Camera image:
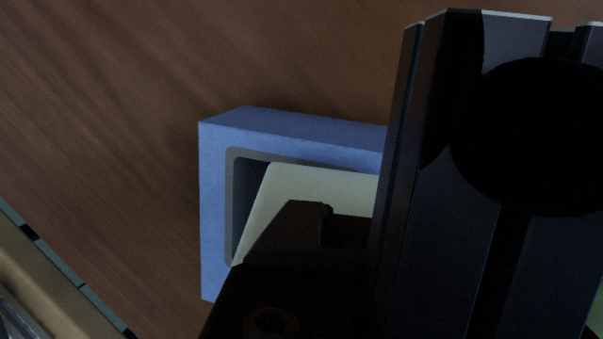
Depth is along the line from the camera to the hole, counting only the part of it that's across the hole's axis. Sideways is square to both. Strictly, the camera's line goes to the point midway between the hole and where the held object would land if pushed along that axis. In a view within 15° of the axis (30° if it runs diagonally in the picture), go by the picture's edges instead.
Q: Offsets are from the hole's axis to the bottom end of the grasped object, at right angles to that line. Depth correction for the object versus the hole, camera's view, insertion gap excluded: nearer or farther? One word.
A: farther
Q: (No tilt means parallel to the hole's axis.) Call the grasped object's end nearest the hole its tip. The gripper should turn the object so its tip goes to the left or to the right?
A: So the tip goes to the right.
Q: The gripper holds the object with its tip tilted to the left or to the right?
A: The tip is tilted to the left.
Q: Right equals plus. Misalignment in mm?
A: 9.1 mm
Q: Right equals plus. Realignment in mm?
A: -9.1 mm
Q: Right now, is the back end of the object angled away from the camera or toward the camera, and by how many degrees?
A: Toward the camera, 11.4 degrees
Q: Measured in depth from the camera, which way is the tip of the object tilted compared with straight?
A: Away from the camera
